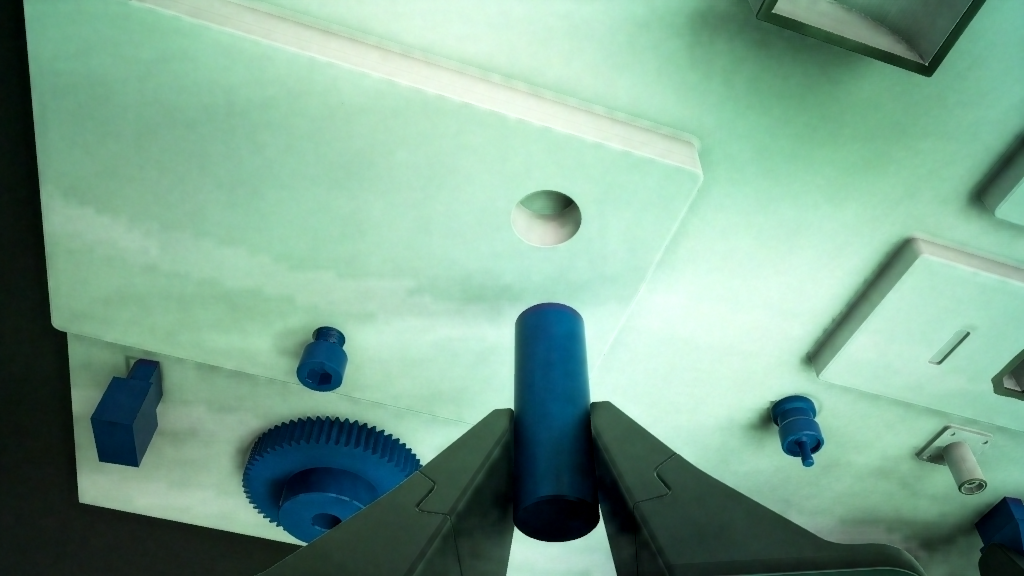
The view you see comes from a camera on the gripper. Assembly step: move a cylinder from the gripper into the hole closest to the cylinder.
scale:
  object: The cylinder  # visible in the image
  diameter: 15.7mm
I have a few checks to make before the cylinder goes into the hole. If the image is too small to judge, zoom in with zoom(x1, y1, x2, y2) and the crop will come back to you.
zoom(370, 106, 840, 576)
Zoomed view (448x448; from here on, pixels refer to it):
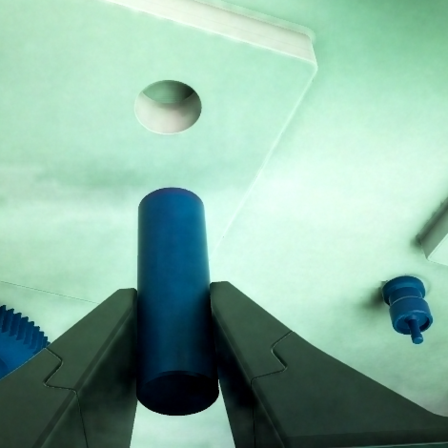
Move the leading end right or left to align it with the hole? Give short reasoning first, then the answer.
Leading end at (171, 209), hole at (168, 108)
Gap along the axis ≈ 27.4 mm
Pushed straight in, it lands at (171, 137)
Its miss has a component of 3.0 px right
Scale that way ≈ 3.88 px/mm
Offset = 3.0 / 3.88 = 0.8 mm
Final answer: left
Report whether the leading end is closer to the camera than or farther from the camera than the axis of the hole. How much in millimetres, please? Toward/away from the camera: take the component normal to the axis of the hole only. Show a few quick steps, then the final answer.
Leading end at (171, 209), hole at (168, 108)
Gap along the axis ≈ 27.4 mm
Pushed straight in, it lands at (171, 137)
Its miss has a component of 29.1 px farther from the camera
Scale that way ≈ 3.08 px/mm
Offset = 29.1 / 3.08 = 9.4 mm
Final answer: farther, 9.4 mm
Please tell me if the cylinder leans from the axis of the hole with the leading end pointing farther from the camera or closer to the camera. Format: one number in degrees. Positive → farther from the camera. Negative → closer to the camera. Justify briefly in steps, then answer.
If it were straight, the cylinder would be seen about 44° from end-on
It's seen about 46° from end-on
Its back end leans 46 - 44 = 2° farther from the camera, so its leading end points closer to the camera
Final answer: -2
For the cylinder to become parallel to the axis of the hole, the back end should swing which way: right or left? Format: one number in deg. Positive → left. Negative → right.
+1
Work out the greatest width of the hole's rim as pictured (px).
66 px
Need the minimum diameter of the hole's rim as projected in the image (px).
53 px
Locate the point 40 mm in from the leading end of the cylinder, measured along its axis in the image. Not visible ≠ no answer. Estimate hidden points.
(176, 354)
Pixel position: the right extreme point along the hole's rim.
(201, 108)
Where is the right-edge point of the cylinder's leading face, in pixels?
(204, 209)
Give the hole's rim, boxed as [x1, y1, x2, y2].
[135, 80, 201, 134]
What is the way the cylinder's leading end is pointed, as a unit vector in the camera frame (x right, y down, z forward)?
[0.01, -0.68, 0.73]
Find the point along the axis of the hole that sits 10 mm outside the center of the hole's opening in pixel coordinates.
(168, 132)
